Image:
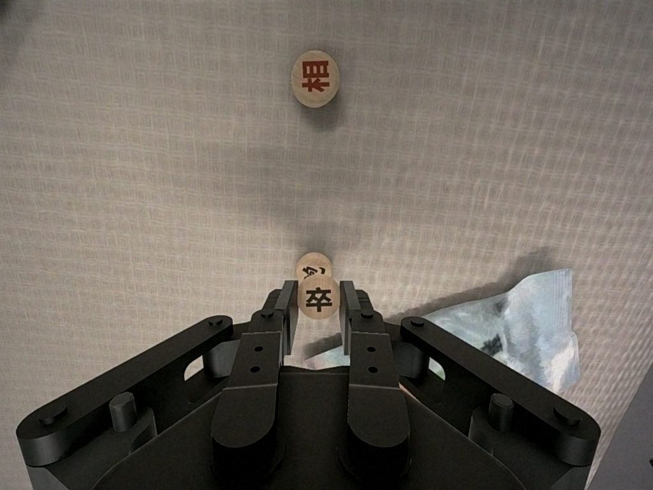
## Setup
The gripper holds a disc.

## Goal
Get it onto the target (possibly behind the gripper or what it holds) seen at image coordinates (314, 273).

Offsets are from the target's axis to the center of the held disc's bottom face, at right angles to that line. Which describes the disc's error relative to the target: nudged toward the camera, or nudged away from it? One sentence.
It's nudged toward the camera.
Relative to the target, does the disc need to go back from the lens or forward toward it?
Back from the lens, 2 mm.
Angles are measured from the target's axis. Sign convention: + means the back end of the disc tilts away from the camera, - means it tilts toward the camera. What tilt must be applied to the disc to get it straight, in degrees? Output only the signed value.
+11
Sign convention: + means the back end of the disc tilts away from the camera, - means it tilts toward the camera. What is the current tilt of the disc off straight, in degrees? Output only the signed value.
-11
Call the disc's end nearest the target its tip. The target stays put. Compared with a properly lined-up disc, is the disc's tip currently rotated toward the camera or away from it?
The tip is rotated 11° away from the camera.
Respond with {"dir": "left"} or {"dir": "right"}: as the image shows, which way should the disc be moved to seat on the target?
{"dir": "left"}
